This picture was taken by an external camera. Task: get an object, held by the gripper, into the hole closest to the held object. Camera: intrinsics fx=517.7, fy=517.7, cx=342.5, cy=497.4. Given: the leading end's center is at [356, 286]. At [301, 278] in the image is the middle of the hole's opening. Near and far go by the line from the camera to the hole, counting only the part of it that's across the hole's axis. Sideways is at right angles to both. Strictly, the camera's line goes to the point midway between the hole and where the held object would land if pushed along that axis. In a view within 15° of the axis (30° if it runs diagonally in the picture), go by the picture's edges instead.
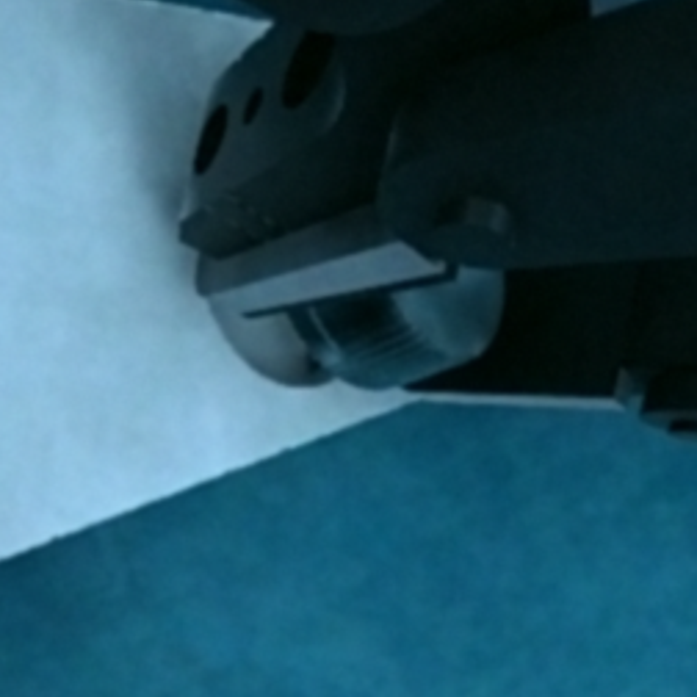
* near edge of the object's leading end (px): [279, 303]
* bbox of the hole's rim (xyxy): [200, 154, 379, 388]
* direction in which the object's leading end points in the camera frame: [-0.69, 0.09, 0.72]
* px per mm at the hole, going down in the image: 7.3
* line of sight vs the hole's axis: 37°
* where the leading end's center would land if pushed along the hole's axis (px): [330, 292]
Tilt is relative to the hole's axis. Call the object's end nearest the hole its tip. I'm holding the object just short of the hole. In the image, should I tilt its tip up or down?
Up
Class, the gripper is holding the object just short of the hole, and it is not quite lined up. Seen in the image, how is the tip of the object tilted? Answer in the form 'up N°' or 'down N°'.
down 11°
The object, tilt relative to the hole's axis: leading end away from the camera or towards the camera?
towards
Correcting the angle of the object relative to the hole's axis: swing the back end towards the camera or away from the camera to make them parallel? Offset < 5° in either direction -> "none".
towards
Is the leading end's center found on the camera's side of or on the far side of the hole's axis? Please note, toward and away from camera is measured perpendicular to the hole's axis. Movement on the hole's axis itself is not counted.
far side
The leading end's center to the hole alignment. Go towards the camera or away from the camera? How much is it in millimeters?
towards, 4.8 mm
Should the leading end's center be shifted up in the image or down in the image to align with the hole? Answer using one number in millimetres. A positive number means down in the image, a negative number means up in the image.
-2.9
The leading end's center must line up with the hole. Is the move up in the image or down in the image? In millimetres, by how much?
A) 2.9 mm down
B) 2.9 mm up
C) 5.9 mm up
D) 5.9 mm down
B
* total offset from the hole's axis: 5.6 mm
